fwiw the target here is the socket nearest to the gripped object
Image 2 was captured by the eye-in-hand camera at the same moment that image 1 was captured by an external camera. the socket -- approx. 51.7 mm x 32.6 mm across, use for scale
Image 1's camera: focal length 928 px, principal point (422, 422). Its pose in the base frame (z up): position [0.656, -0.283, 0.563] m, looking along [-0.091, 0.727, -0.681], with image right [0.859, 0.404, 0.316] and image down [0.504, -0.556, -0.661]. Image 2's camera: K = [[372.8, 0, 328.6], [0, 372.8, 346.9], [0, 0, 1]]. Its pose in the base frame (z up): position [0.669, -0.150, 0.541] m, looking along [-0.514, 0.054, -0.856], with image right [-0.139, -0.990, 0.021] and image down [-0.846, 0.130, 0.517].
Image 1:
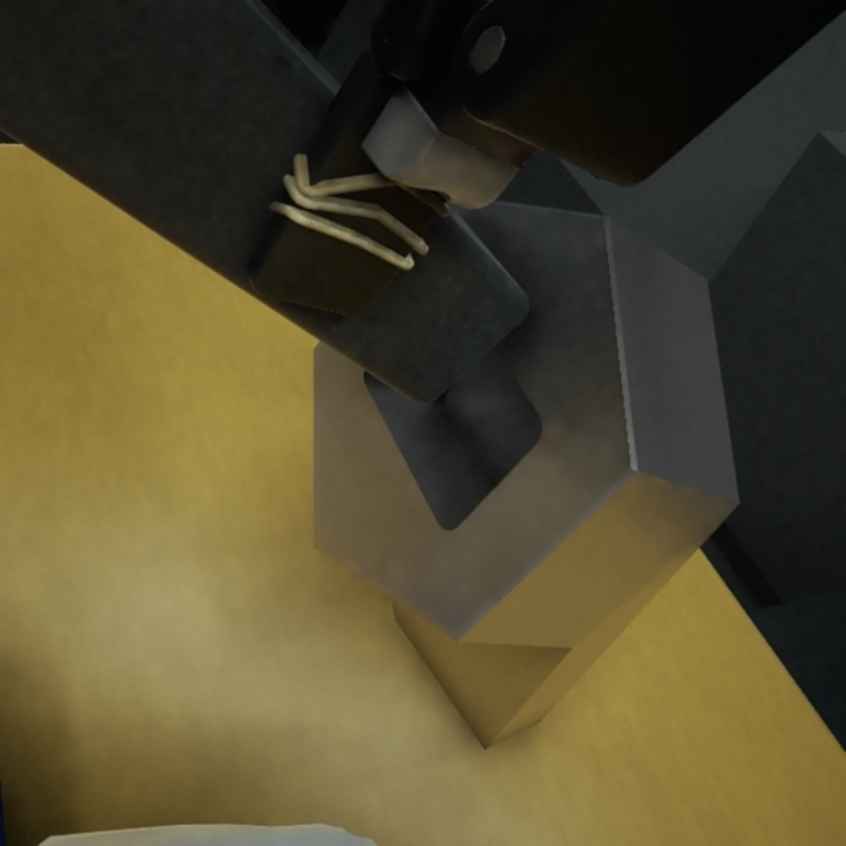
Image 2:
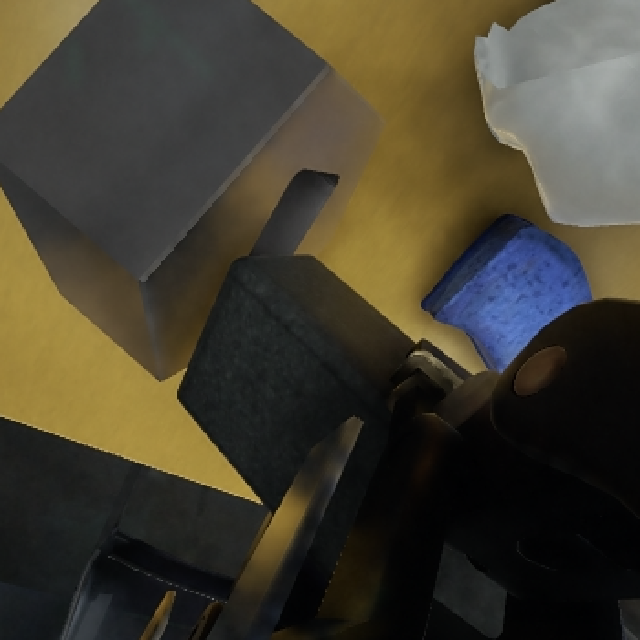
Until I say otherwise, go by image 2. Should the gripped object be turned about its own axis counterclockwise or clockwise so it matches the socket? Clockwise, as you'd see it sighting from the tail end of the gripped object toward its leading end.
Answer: clockwise
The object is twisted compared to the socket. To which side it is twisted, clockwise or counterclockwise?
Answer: Counterclockwise
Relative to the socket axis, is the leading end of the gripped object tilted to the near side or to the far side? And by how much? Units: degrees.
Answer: far side, 14 degrees
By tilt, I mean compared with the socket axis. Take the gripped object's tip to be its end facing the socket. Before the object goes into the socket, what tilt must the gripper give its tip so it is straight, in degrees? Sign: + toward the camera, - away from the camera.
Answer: +14°
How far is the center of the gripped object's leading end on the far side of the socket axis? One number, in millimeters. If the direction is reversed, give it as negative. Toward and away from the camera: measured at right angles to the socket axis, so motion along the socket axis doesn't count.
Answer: -3.0
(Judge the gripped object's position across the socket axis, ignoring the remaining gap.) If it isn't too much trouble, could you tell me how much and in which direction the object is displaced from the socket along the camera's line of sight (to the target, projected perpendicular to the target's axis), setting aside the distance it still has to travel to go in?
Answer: 3.0 mm toward the camera
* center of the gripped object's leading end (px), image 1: (427, 290)
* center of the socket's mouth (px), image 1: (444, 398)
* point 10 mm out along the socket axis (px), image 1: (411, 388)
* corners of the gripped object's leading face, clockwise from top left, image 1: (333, 269), (425, 181), (537, 314), (429, 410)
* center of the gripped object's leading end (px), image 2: (239, 322)
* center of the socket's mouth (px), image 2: (276, 250)
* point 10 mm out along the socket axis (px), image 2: (301, 272)
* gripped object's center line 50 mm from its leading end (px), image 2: (365, 451)
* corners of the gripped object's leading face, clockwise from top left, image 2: (230, 250), (307, 251), (245, 368), (171, 393)
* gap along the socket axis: 6.3 mm
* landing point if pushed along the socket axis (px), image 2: (223, 308)
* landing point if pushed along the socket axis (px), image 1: (446, 298)
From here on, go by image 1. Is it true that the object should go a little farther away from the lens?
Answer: No
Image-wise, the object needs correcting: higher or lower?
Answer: Lower
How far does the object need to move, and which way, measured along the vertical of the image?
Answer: 20.6 mm toward the bottom
